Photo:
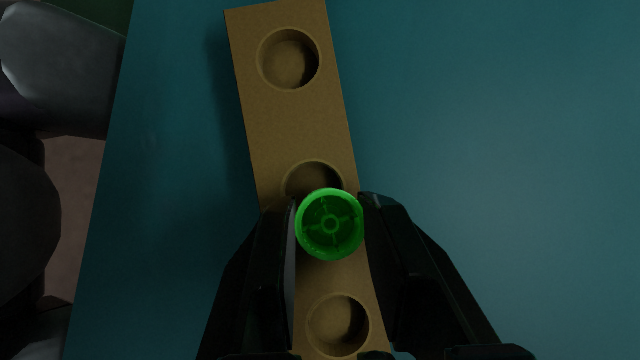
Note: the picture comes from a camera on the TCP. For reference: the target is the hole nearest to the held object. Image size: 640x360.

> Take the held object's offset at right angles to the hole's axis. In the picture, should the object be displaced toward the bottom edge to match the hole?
No
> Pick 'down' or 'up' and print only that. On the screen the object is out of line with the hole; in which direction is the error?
down
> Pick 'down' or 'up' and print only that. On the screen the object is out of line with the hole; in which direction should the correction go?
up
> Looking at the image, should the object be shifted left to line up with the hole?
Yes
